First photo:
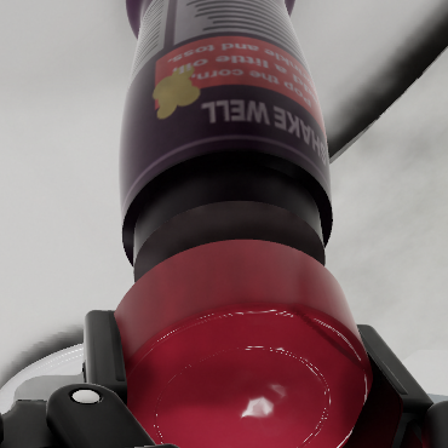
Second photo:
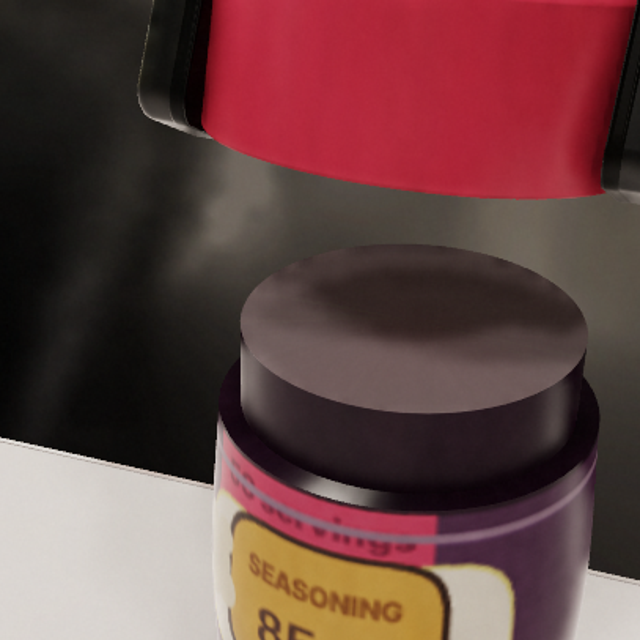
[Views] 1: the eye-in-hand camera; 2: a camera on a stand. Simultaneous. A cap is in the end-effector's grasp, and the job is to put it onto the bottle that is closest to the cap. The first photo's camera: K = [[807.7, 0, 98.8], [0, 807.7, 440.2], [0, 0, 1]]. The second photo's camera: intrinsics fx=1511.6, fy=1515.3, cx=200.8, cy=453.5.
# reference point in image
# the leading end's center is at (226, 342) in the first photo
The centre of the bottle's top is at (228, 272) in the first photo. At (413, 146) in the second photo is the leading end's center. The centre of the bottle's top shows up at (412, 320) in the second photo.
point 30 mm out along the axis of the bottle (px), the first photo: (235, 384)

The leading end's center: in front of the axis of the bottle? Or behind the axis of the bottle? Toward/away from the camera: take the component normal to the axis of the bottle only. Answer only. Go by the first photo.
in front
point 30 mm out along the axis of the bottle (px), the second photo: (427, 82)
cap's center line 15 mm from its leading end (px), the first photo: (236, 391)
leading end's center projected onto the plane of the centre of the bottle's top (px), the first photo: (222, 264)

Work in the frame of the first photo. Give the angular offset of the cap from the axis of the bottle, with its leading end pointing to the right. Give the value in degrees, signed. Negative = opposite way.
-5

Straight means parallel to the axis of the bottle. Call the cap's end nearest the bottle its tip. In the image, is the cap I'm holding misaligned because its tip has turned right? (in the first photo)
No
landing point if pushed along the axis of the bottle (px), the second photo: (403, 308)

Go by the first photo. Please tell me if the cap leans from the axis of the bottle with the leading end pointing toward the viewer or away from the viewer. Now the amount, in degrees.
12° away

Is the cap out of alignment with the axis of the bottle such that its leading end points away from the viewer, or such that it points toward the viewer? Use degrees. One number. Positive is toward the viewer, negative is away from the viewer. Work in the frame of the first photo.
-12
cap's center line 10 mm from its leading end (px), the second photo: (426, 58)
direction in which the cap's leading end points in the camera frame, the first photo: [-0.02, -0.73, 0.68]
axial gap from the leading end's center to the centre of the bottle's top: 21.2 mm
